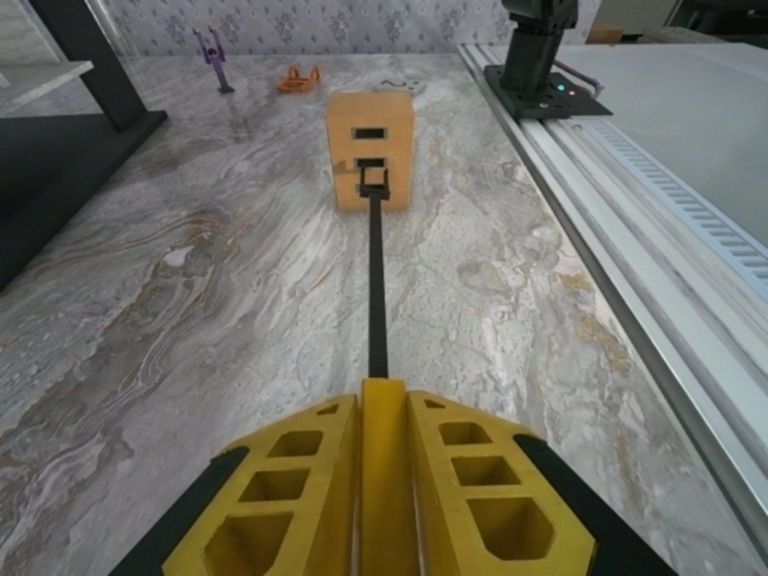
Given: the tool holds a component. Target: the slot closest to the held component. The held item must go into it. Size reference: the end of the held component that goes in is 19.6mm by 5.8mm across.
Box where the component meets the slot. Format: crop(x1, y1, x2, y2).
crop(330, 110, 440, 220)
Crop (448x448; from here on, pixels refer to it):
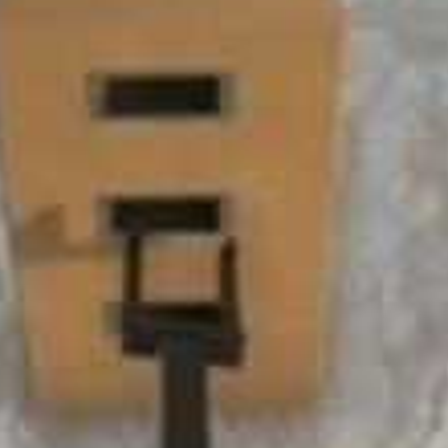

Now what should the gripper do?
Turn the component 9° counterclockwise, as seen from its back end. Move the component 3 mm left. Then push it straight in.

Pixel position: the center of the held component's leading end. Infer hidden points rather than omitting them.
[180, 245]

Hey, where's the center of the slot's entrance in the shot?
[165, 215]

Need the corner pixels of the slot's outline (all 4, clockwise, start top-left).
[108, 198], [220, 196], [220, 231], [110, 233]

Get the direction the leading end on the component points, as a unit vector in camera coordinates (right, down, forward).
[-0.03, -0.75, 0.67]

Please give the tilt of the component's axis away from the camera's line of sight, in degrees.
26°

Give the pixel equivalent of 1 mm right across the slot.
5.5

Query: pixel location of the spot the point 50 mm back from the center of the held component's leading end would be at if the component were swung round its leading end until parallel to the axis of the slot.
[184, 414]

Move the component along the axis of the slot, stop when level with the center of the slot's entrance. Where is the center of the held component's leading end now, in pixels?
[180, 214]
